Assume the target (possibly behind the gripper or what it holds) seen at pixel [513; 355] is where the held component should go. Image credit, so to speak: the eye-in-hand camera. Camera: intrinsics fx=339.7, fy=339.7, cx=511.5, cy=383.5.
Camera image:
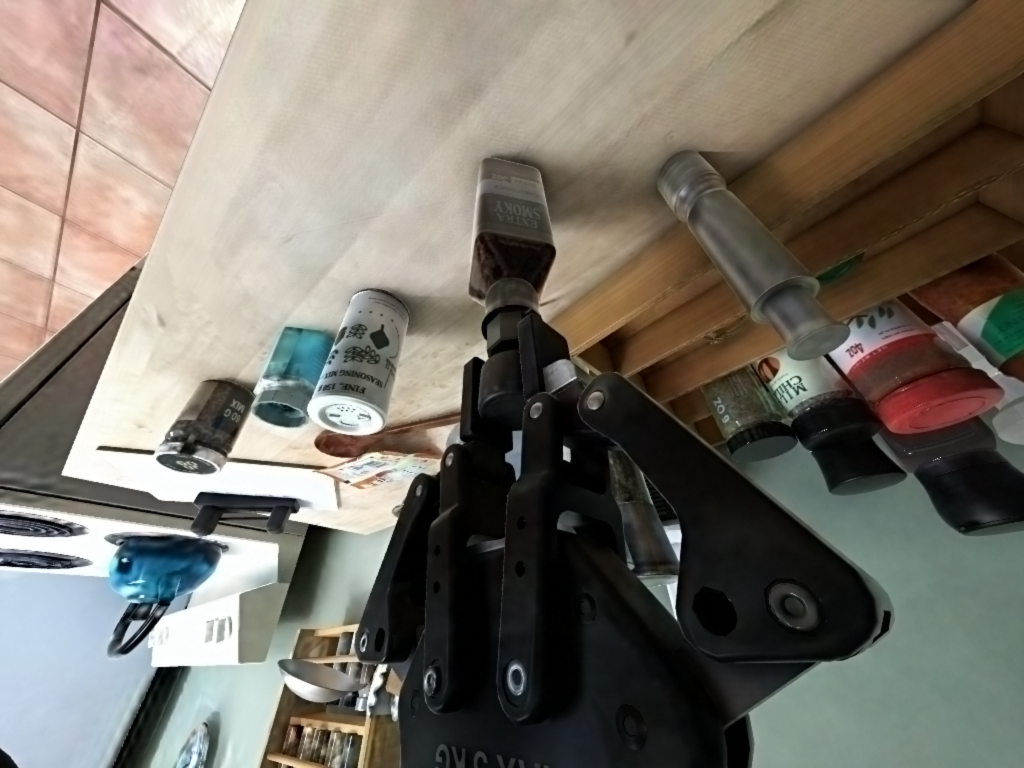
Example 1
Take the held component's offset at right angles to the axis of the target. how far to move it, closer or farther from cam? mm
closer, 2 mm
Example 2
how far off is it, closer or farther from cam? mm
farther, 2 mm
